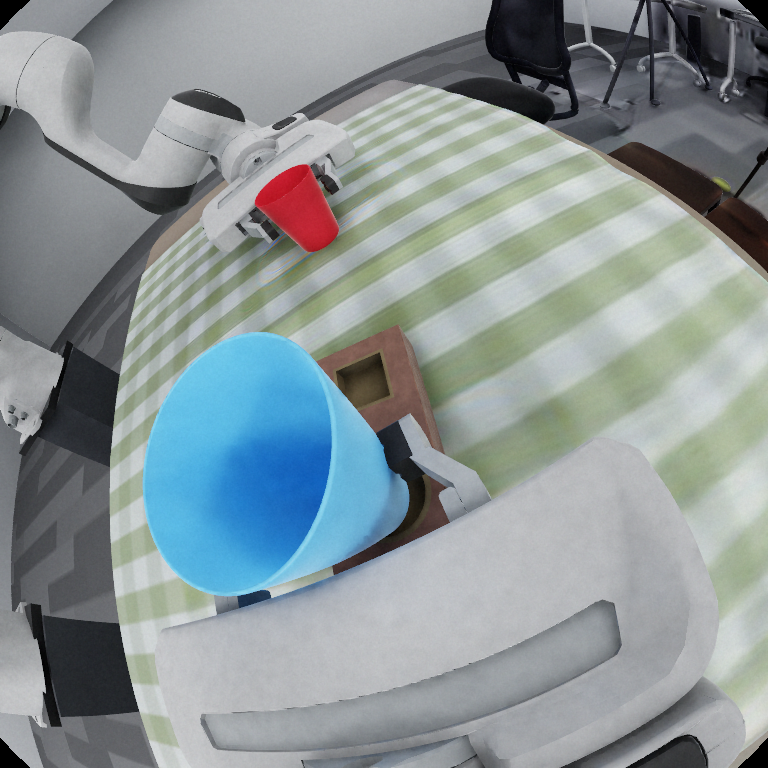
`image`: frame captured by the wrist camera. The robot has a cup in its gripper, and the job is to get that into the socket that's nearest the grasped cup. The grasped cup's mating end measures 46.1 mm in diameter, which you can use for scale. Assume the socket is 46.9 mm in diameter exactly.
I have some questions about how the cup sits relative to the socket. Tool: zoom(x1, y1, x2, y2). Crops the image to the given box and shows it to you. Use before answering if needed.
zoom(160, 380, 470, 690)
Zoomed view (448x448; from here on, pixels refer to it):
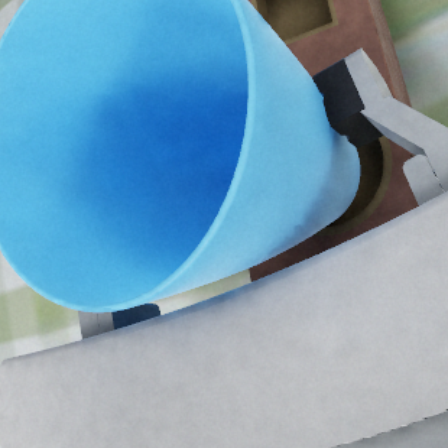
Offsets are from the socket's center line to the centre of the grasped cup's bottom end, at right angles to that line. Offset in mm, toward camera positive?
-2.7 mm
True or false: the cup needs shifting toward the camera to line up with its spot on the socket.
True
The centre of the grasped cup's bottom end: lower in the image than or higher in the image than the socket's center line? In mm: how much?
4.8 mm lower
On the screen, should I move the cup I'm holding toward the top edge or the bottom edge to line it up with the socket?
top
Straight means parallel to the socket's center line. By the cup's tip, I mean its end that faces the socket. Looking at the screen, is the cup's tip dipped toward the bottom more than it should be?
No
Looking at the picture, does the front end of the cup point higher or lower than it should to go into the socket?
higher
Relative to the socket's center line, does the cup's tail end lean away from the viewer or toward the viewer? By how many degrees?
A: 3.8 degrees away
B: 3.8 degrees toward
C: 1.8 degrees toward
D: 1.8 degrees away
B
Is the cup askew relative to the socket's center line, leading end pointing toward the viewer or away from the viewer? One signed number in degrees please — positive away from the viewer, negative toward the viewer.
3.8
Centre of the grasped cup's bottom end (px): (305, 172)
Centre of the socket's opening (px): (323, 165)
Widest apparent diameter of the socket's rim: 123 px
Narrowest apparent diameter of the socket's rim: 112 px
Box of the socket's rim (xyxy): [269, 106, 383, 227]
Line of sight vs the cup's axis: 23.3 degrees
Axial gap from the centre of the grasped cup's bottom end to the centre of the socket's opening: 6.7 mm
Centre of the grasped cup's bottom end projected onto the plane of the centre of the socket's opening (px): (313, 175)
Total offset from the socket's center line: 5.5 mm
